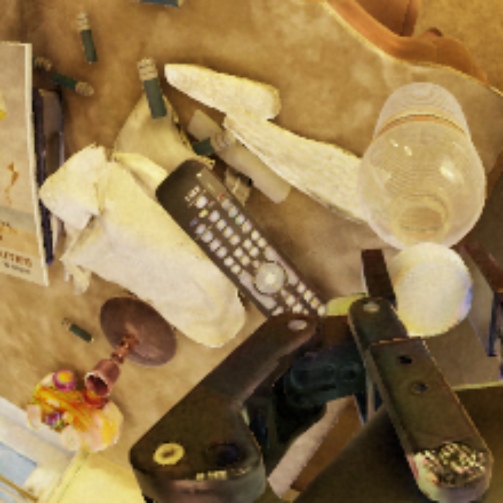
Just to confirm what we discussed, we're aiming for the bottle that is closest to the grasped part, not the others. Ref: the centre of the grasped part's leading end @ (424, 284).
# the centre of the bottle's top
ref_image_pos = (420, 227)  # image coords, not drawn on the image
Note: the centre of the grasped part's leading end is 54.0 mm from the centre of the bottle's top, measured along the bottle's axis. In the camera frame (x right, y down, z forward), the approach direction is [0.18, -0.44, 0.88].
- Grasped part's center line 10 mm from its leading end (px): (430, 298)
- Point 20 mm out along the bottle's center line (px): (419, 249)
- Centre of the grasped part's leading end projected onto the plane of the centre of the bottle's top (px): (425, 216)
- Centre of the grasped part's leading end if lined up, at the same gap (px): (418, 297)
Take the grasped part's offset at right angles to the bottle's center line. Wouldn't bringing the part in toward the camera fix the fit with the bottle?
No
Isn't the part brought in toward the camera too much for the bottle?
Yes
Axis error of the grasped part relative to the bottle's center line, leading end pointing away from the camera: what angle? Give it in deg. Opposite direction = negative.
5.4
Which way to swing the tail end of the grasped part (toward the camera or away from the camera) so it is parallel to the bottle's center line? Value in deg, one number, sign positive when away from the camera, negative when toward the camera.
5.4
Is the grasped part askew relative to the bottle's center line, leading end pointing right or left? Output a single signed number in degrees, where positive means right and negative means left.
-11.3
